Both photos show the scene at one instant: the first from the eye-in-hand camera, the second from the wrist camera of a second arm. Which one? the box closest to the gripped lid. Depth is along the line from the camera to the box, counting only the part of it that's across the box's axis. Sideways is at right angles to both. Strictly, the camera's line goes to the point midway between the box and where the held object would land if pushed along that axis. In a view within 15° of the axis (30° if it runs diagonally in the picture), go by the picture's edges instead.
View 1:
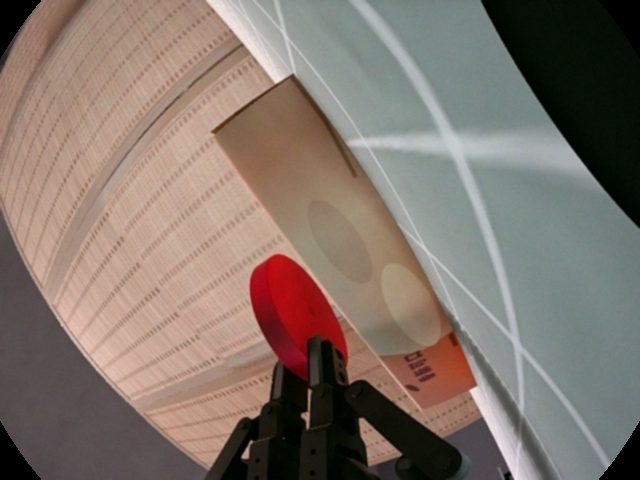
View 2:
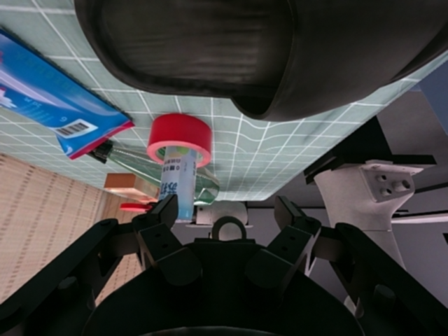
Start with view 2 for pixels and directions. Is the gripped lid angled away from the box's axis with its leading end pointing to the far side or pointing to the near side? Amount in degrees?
0.3° to the near side
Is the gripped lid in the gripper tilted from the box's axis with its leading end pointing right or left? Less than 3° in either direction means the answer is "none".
none
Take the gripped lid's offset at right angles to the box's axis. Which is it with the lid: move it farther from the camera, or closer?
Move it closer to the camera, 7 mm.
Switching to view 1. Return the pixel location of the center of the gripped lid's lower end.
[312, 311]
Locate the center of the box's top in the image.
[341, 284]
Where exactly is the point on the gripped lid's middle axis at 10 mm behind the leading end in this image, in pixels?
[301, 317]
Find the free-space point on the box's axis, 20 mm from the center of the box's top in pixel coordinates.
[317, 298]
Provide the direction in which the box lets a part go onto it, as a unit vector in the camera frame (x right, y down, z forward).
[0.82, -0.54, -0.17]
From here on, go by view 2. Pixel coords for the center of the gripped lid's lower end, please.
[136, 205]
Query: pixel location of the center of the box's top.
[137, 196]
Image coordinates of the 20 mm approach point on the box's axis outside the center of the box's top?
[136, 202]
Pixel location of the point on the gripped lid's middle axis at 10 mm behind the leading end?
[136, 208]
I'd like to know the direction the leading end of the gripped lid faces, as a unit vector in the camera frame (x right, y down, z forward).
[0.01, -0.93, 0.37]
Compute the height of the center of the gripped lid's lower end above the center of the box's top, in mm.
29
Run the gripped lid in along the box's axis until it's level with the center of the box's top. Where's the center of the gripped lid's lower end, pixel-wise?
[138, 197]
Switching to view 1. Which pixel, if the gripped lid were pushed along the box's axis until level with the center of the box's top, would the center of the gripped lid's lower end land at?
[347, 291]
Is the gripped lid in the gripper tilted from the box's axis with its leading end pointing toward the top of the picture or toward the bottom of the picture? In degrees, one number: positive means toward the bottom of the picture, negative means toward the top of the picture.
0.0
